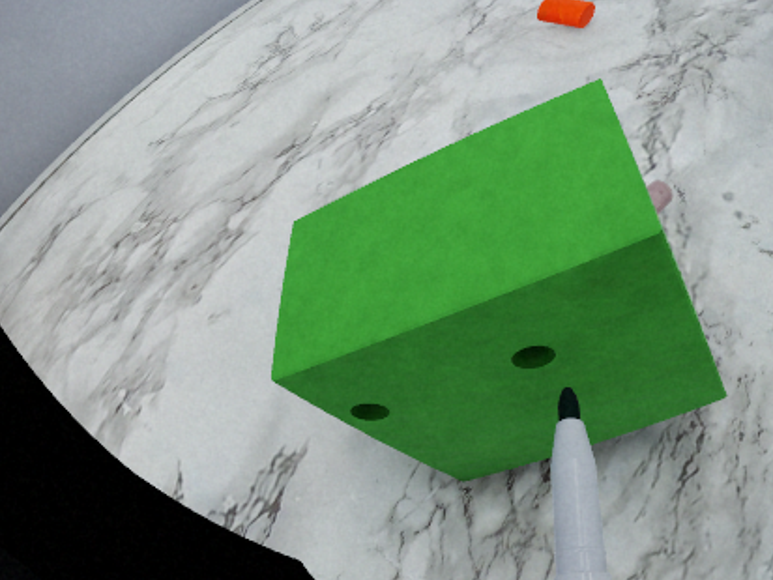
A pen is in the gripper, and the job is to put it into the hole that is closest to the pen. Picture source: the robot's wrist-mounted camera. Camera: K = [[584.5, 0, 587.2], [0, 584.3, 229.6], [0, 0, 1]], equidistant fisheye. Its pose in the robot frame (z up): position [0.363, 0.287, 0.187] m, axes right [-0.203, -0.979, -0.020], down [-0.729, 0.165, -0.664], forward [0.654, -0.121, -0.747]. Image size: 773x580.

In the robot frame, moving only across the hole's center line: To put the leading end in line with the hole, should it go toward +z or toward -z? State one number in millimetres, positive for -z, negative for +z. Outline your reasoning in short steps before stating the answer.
Move to the right ≈ -5.8 mm, along [0.00, -1.00, 0.02]
Move away from the viewer ≈ 1.3 mm, along [0.00, -0.02, -1.00]
z: -5.8 × 0.02 + 1.3 × -1.0 = -1.4 mm
=> 1.4
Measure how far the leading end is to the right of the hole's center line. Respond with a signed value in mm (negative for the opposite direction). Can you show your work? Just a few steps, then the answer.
Leading end at (567, 387), hole at (533, 357)
Gap along the axis ≈ 9.2 mm
Pushed straight in, it lands at (559, 349)
Its miss has a component of 26.8 px to the right
Scale that way ≈ 4.6 px/mm
Offset = 26.8 / 4.6 = 5.8 mm
=> 5.8
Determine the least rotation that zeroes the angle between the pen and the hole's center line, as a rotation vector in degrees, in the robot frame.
[0, -4, 7]
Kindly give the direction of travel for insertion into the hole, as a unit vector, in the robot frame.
[1.00, 0.00, 0.00]
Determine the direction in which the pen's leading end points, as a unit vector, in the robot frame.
[0.99, -0.12, -0.07]
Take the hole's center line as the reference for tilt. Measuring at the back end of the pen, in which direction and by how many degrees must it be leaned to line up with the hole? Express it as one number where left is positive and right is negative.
-7°
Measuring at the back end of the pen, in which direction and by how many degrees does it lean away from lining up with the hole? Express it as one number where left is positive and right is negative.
+7°
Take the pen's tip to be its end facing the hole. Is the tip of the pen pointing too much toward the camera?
No
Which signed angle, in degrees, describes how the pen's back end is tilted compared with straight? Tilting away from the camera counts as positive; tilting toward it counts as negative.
-4°
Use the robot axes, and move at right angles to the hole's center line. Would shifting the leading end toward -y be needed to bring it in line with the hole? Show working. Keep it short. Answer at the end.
Move to the right ≈ -5.8 mm, along [0.00, -1.00, 0.02]
Move away from the viewer ≈ 1.3 mm, along [0.00, -0.02, -1.00]
y: -5.8 × -1.0 + 1.3 × -0.02 = 5.8 mm
=> No
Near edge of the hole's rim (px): (530, 346)
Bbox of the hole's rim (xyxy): [511, 345, 555, 368]
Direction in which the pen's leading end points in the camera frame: [-0.08, -0.69, 0.71]
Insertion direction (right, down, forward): [-0.20, -0.73, 0.65]
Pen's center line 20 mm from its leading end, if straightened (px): (586, 476)
